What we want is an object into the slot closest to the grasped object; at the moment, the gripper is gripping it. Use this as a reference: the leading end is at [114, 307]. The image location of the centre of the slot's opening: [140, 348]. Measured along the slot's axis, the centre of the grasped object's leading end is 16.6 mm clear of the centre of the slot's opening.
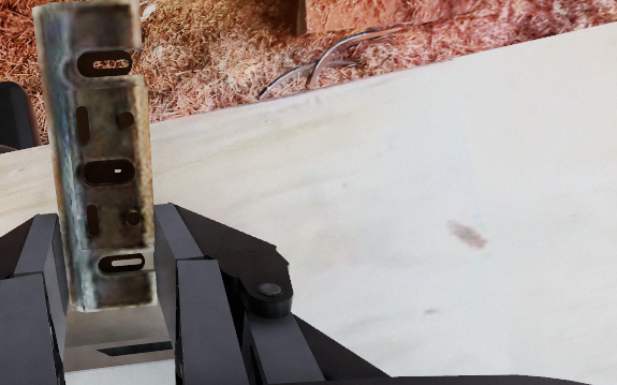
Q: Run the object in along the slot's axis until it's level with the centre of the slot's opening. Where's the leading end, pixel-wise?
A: [119, 354]
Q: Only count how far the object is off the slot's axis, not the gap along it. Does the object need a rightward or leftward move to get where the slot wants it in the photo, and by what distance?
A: Rightward, 7.0 mm
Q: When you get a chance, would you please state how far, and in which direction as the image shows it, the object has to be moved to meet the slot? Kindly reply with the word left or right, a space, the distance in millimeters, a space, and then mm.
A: right 7.0 mm
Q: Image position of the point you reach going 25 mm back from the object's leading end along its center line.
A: [106, 228]
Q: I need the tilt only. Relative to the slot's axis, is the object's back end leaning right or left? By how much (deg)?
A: 1° right
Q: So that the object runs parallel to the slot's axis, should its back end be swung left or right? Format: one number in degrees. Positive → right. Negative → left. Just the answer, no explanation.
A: -1
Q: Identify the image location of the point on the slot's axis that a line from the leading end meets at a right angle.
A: [136, 302]
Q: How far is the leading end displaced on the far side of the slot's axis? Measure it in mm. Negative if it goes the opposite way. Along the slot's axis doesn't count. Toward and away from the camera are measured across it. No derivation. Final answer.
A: -2.2
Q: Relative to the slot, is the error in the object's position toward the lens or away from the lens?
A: Toward the lens
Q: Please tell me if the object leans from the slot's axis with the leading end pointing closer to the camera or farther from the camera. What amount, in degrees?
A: 1° closer
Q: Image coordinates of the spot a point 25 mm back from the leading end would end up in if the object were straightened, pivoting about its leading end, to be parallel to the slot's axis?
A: [106, 228]
